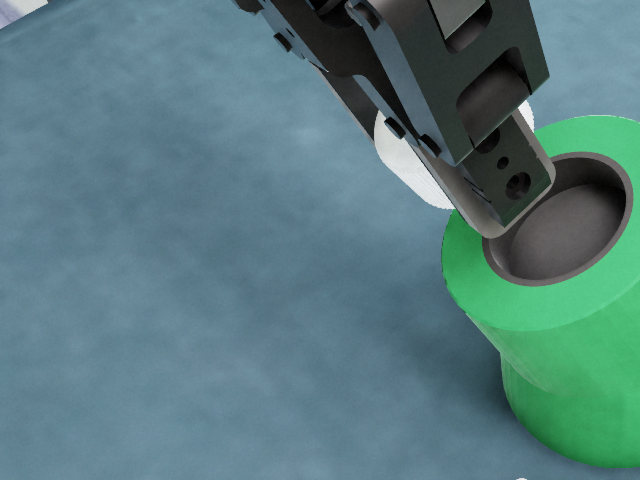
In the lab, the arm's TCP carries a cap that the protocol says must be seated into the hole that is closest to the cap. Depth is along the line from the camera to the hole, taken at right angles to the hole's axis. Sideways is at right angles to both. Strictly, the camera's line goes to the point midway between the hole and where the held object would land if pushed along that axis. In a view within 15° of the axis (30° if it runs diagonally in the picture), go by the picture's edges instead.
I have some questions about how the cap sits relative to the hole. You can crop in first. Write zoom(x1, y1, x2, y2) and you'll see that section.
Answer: zoom(310, 40, 630, 360)
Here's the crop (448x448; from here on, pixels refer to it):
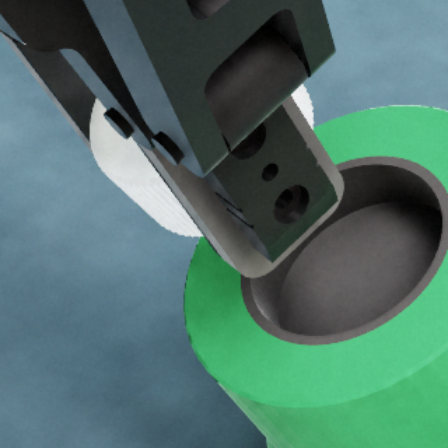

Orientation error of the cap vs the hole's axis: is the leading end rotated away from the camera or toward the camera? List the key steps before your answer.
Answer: If it were straight, the cap would be seen about 49° from end-on
It's seen about 47° from end-on
Its back end leans 49 - 47 = 2° toward the camera, so its leading end points away from the camera
Final answer: away

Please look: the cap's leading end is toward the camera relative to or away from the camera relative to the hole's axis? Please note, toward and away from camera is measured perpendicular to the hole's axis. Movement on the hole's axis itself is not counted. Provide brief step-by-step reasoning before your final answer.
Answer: Leading end at [227, 150], hole at [343, 248]
Gap along the axis ≈ 21.9 mm
Pushed straight in, it lands at [285, 227]
Its miss has a component of 51.5 px away from the camera
Scale that way ≈ 4.14 px/mm
Offset = 51.5 / 4.14 = 12.4 mm
Final answer: away

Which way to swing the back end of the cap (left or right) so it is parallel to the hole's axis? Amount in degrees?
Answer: right, 6°
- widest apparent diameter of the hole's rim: 211 px
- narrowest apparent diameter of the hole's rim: 148 px
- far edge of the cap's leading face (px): [187, 97]
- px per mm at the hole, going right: 6.1
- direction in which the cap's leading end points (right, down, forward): [0.60, 0.46, 0.65]
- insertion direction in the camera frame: [0.53, 0.56, 0.64]
